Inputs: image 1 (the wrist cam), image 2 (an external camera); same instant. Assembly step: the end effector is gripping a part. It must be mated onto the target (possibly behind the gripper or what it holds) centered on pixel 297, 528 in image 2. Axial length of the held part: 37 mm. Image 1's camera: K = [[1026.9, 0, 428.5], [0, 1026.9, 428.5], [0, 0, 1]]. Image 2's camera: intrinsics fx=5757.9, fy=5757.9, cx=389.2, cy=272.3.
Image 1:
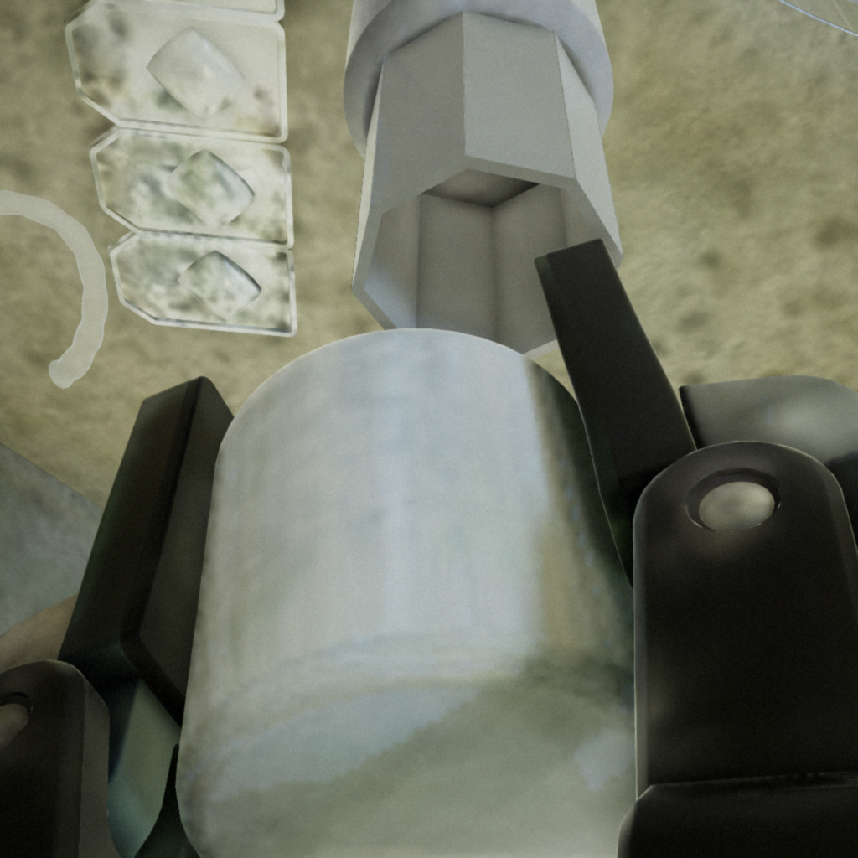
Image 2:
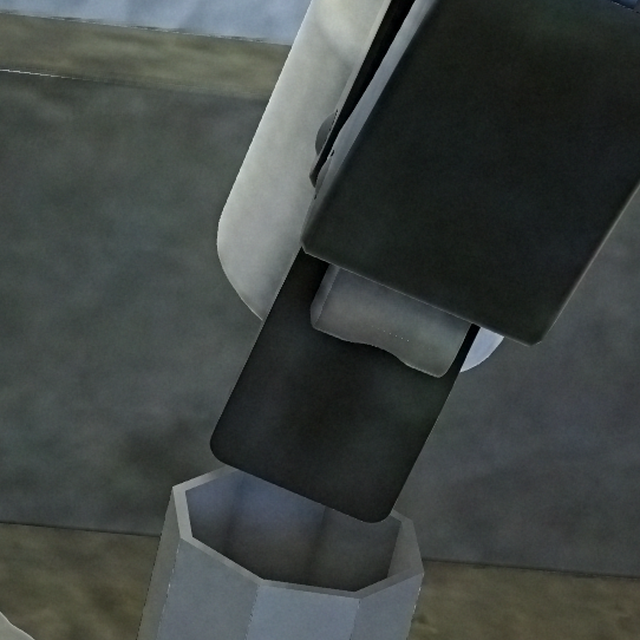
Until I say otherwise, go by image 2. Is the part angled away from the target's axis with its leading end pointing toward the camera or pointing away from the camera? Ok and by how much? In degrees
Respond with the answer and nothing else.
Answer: Away, 7°
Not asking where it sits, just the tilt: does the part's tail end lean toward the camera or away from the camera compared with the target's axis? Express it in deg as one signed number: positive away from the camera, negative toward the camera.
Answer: -7
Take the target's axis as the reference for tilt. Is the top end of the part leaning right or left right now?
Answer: Right
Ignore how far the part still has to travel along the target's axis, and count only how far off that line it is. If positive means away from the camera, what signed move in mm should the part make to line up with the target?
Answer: -8.2 mm
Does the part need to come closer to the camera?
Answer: Yes.
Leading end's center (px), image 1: (407, 474)
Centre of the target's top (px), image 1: (484, 275)
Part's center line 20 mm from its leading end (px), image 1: (416, 635)
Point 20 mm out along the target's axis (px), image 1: (488, 403)
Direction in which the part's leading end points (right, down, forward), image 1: [-0.05, -0.60, 0.80]
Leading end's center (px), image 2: (357, 289)
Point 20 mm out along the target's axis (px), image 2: (335, 373)
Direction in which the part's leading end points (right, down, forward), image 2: [-0.33, 0.78, 0.53]
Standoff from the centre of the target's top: 26.8 mm
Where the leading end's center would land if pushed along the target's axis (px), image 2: (306, 496)
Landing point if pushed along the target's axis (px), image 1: (414, 293)
